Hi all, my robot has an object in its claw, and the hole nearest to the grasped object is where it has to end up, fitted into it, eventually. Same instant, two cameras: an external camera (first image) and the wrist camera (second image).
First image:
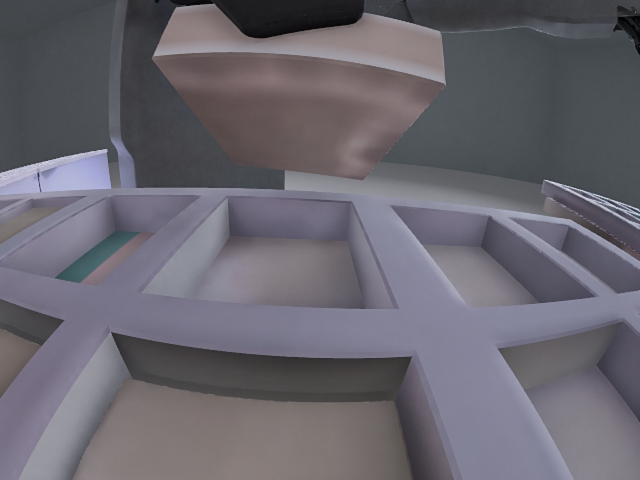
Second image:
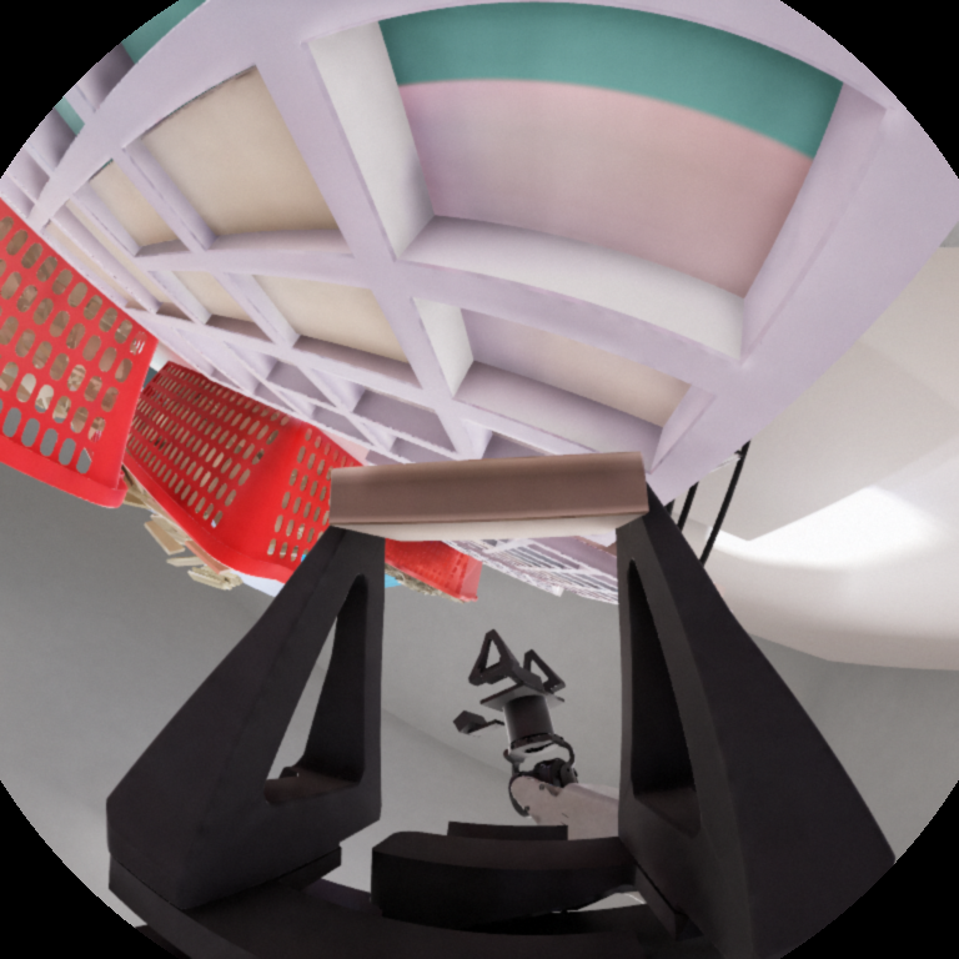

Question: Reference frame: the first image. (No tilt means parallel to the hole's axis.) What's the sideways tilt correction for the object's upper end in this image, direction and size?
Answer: Left, 6°
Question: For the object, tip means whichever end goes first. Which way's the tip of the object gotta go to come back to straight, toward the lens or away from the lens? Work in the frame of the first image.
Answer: Away
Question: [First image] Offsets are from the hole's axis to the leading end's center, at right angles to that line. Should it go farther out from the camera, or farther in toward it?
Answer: Farther out from the camera, 4.7 mm.
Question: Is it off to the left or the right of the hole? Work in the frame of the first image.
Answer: right
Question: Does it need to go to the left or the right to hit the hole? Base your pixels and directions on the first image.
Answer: left
